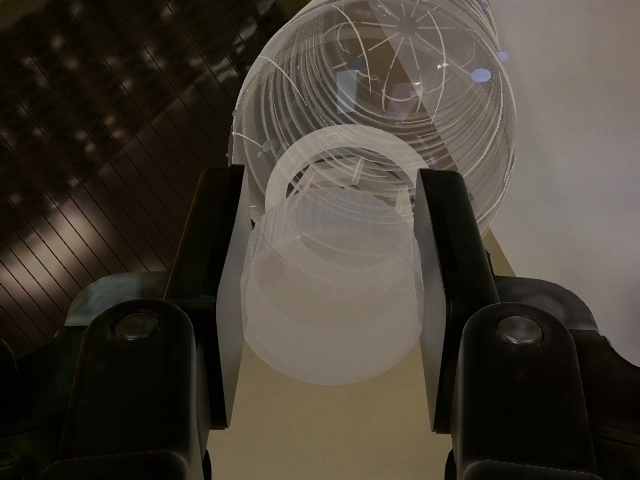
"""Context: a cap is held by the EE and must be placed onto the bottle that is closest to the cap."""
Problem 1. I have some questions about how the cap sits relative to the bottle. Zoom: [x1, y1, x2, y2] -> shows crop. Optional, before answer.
[240, 120, 490, 370]
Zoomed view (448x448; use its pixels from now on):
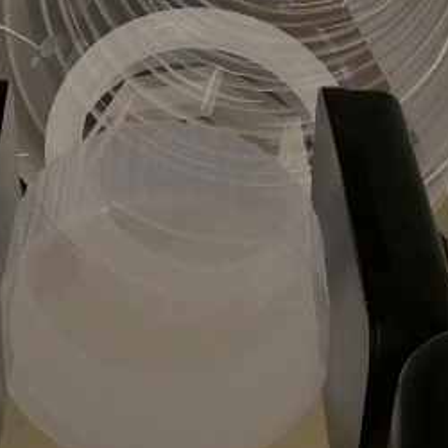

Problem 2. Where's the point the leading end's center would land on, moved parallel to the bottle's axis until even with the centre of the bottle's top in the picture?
(171, 244)

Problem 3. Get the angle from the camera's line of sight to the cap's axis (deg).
31.7 degrees

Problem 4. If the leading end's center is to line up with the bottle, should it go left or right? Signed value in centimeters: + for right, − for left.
0.04

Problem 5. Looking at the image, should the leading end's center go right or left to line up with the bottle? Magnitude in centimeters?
Right, 0.04 cm

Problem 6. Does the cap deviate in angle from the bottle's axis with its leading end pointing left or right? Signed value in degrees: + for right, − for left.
-7.7

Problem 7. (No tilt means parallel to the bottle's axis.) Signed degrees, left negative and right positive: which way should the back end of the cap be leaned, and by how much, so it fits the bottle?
-7.7°

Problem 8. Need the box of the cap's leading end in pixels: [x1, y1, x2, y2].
[6, 118, 325, 391]

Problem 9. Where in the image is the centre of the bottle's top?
(183, 218)

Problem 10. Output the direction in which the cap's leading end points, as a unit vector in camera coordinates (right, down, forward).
[0.04, -0.49, 0.87]

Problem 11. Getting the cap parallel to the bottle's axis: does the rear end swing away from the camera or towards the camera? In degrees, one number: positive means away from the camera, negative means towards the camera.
-1.4

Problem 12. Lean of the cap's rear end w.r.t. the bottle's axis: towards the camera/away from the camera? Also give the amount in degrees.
Away, 1.4 degrees

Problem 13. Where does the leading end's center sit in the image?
(165, 262)

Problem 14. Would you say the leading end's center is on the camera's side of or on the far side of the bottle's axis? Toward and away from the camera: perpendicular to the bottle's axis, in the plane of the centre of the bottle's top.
Far side

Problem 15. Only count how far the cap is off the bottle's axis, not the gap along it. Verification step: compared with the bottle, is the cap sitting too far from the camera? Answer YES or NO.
YES

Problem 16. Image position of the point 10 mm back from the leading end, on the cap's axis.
(163, 324)
